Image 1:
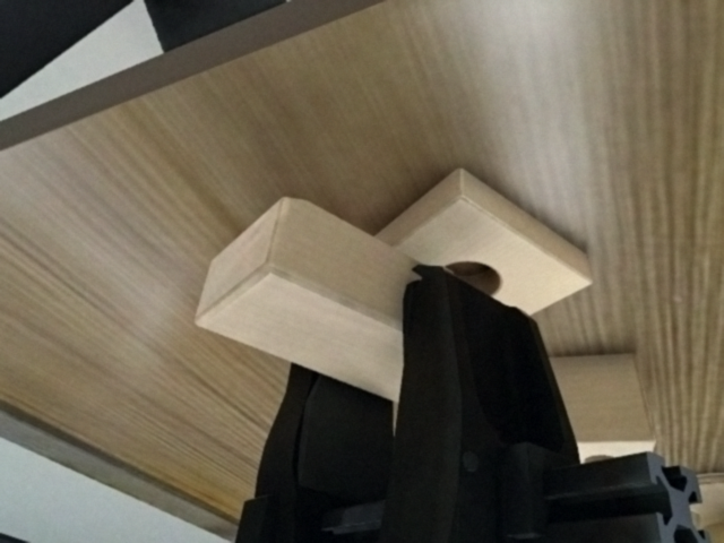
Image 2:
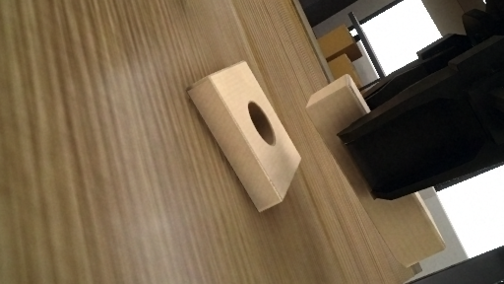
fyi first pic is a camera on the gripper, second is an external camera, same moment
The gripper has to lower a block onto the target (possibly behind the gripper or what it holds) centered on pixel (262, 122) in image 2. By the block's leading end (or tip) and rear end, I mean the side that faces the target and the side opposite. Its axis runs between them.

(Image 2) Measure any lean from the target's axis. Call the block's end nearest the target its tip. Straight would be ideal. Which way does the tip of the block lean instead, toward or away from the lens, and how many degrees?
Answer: Toward the lens, 4°

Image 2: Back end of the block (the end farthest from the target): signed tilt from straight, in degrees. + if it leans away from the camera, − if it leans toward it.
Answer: 4°

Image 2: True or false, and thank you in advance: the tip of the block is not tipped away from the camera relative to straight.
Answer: True

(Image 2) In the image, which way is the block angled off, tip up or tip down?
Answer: Tip down

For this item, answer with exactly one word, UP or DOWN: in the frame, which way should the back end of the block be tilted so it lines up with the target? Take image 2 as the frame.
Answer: DOWN

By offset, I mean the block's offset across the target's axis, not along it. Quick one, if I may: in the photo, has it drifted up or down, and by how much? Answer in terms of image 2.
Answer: Down, 31.1 mm

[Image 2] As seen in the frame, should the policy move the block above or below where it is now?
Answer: Above

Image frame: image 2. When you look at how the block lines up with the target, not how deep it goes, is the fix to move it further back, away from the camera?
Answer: No

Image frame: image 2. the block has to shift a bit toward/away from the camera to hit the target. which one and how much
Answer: toward, 3.0 mm

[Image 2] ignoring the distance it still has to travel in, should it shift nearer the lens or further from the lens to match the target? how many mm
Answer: nearer the lens, 3.0 mm
